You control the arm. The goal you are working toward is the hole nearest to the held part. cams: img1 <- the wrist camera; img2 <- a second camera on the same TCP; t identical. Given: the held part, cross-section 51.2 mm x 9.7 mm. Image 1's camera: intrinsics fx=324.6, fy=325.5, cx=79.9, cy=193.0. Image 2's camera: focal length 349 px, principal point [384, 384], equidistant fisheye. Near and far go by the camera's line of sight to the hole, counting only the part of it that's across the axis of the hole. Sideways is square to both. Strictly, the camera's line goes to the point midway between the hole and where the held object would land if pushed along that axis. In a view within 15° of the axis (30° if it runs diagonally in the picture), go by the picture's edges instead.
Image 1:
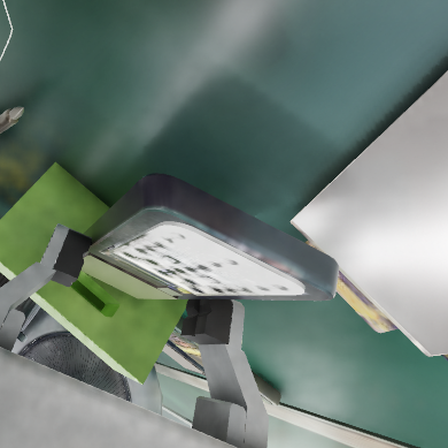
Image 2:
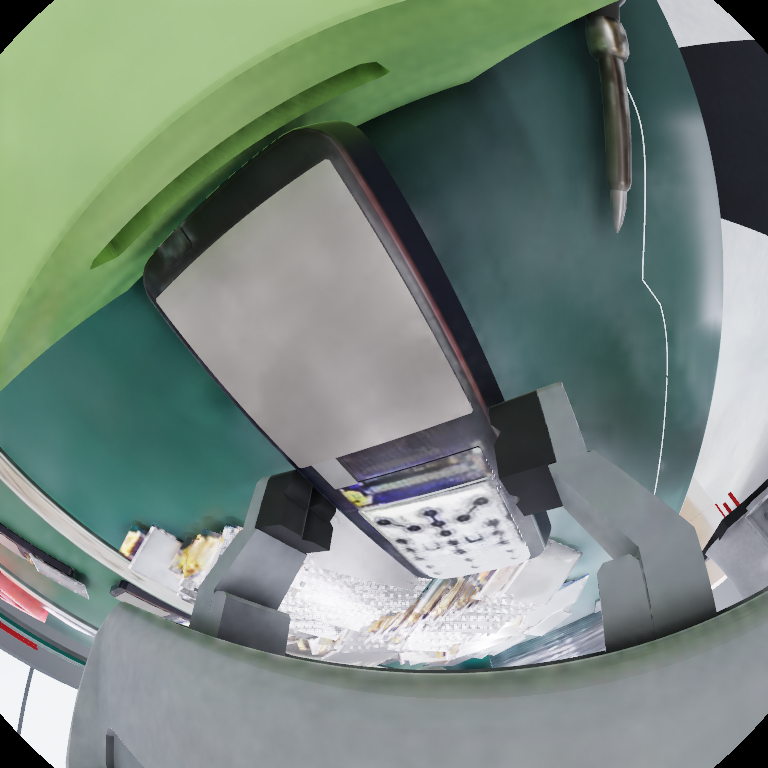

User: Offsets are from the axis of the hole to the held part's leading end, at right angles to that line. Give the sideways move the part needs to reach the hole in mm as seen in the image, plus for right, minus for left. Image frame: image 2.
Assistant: +4 mm

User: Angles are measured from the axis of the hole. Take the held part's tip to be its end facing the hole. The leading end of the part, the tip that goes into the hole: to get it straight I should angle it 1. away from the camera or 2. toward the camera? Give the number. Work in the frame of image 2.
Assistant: 2

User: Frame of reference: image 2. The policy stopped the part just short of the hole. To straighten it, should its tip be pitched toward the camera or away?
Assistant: Its tip should be pitched toward the camera.

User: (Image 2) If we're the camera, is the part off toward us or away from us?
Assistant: away from us

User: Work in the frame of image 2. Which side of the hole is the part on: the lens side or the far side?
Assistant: the far side

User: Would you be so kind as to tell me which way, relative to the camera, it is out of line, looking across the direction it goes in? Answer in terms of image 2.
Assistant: Away from the camera
